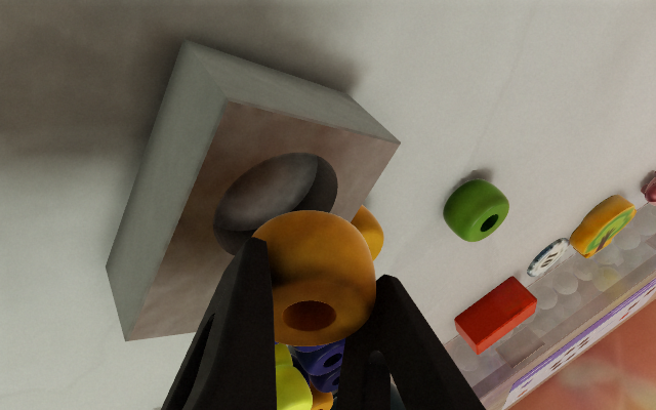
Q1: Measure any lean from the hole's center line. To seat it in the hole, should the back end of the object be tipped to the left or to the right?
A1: right

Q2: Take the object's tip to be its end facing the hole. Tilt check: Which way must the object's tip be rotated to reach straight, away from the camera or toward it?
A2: The tip must be rotated 12° toward the camera.

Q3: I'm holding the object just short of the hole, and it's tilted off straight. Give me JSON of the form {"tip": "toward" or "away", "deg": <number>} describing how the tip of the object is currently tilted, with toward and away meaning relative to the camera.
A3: {"tip": "away", "deg": 12}
